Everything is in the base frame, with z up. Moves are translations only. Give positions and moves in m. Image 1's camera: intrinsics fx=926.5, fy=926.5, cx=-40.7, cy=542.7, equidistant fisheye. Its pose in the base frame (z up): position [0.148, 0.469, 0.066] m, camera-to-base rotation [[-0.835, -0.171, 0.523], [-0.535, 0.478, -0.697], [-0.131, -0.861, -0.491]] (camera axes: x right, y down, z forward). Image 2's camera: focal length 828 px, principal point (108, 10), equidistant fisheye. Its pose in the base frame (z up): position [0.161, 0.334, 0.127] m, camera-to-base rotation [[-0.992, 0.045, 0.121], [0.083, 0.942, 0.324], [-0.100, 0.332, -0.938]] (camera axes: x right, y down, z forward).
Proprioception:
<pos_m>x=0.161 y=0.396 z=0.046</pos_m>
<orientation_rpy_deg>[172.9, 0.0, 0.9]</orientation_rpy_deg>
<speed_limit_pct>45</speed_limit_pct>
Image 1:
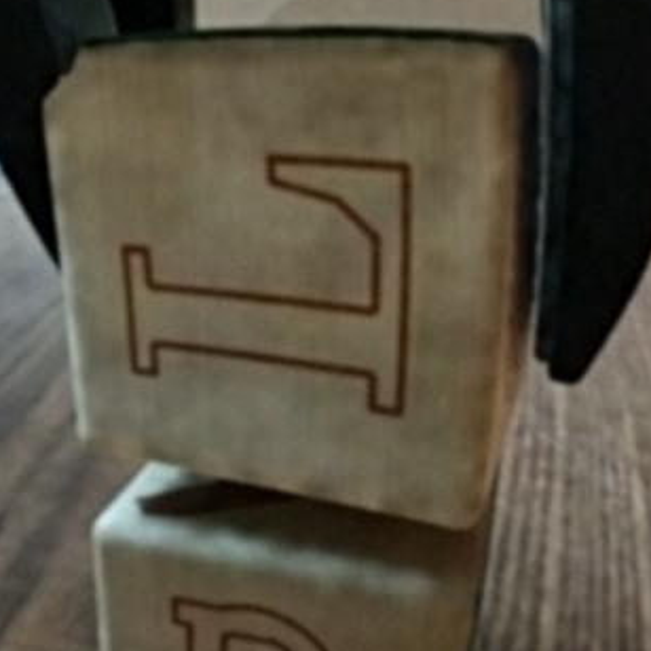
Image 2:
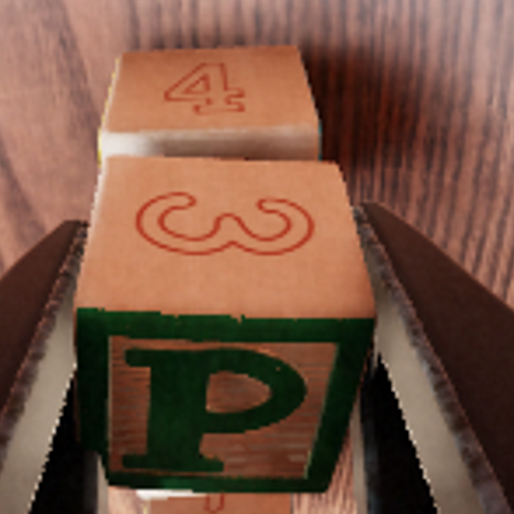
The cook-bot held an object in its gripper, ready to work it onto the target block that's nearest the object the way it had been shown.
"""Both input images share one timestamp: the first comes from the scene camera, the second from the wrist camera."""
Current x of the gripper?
0.161 m
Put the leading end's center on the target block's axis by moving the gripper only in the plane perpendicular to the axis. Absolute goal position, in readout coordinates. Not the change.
x=0.161 y=0.396 z=0.046
